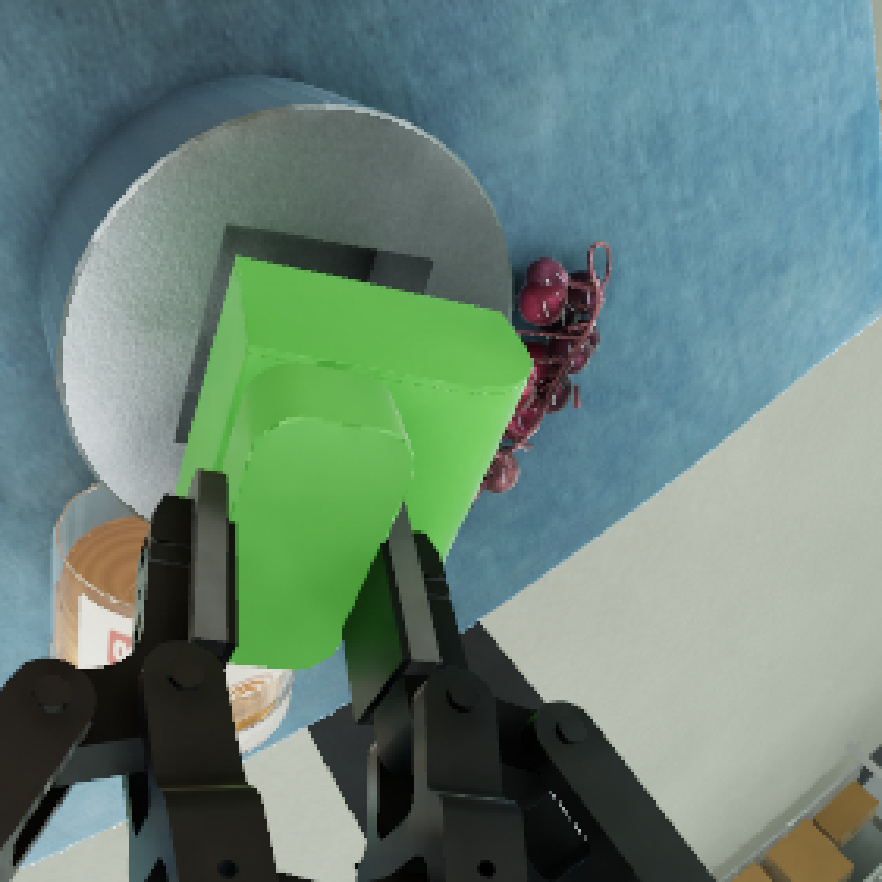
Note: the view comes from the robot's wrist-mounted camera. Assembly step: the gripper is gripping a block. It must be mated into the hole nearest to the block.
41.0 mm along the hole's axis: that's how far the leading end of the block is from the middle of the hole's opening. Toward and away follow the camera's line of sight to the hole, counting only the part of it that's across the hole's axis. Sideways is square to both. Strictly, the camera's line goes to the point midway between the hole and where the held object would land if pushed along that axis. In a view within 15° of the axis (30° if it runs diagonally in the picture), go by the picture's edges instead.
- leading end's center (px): [334, 403]
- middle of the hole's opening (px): [306, 350]
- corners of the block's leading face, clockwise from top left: [236, 255], [501, 311], [413, 520], [176, 486]
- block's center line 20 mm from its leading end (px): [349, 454]
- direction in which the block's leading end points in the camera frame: [-0.12, -0.44, 0.89]
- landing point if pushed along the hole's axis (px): [275, 333]
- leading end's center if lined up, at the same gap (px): [368, 420]
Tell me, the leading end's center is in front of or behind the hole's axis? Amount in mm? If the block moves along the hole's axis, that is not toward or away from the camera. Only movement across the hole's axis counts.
10.4 mm in front
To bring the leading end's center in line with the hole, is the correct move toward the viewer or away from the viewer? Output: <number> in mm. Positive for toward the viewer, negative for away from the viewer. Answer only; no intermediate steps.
-10.4
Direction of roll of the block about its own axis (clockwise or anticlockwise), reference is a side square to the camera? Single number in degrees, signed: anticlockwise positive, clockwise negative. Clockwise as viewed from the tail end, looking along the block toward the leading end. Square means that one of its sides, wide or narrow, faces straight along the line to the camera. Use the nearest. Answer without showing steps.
-30
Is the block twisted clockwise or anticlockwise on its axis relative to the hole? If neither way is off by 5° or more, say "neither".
neither
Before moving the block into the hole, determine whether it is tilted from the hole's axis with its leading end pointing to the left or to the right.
right
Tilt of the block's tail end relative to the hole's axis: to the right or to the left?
left
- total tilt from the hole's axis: 15°
